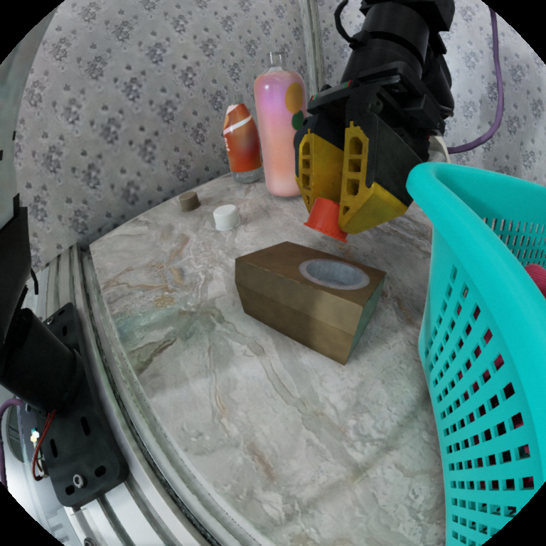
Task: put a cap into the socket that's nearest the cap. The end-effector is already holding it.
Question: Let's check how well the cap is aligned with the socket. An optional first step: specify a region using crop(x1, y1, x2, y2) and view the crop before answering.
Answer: crop(260, 200, 380, 320)
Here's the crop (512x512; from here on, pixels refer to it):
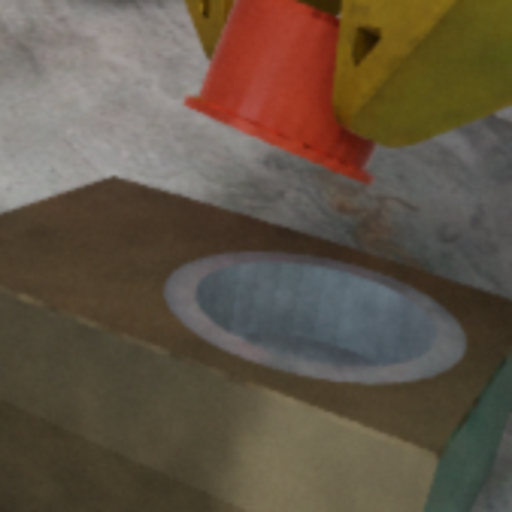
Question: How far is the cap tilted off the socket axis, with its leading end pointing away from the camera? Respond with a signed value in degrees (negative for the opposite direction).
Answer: -12
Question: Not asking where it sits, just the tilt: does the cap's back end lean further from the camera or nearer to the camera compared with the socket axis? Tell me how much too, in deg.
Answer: further, 12°
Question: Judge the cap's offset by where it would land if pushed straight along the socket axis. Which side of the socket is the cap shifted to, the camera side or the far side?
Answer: The far side, 23.0 mm.
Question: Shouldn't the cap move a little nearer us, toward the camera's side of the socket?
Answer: Yes
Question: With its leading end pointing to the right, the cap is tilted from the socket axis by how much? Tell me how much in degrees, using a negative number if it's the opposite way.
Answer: -14
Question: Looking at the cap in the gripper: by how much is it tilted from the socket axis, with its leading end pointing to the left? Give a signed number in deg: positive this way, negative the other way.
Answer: 14
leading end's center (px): (278, 144)
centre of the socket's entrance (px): (317, 309)
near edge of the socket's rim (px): (311, 361)
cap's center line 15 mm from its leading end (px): (313, 57)
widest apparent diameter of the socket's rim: 245 px
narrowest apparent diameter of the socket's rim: 94 px
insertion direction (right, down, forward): [-0.08, 0.91, 0.41]
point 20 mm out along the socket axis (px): (341, 175)
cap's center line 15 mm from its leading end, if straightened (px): (291, 52)
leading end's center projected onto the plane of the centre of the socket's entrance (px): (262, 245)
